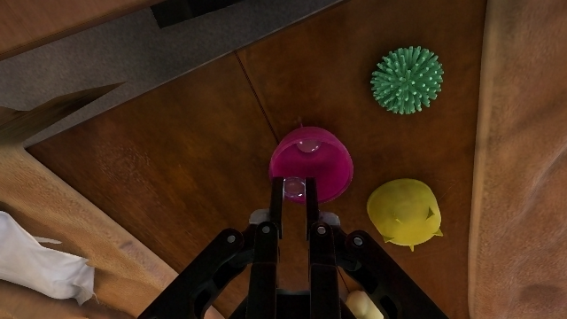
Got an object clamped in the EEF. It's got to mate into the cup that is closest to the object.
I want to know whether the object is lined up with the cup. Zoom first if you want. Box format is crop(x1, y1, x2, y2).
crop(190, 80, 400, 290)
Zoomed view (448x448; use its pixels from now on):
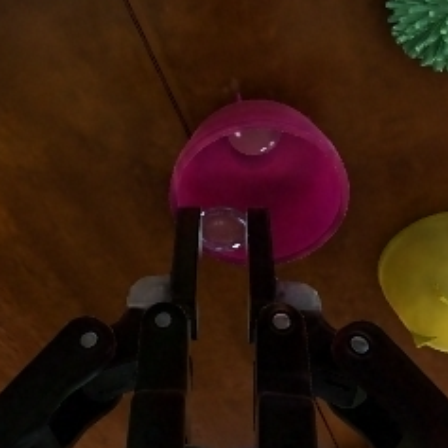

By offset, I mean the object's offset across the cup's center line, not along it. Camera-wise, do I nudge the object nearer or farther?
nearer

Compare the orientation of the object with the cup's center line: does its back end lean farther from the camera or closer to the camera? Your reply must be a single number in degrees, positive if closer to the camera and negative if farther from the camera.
-5
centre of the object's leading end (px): (222, 223)
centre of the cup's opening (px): (258, 202)
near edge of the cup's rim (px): (257, 129)
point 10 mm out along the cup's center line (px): (259, 221)
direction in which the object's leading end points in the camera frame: [0.03, -0.62, 0.78]
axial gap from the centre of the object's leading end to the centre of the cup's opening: 2.1 mm
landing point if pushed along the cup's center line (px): (222, 219)
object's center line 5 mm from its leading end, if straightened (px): (222, 232)
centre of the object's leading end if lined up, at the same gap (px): (258, 206)
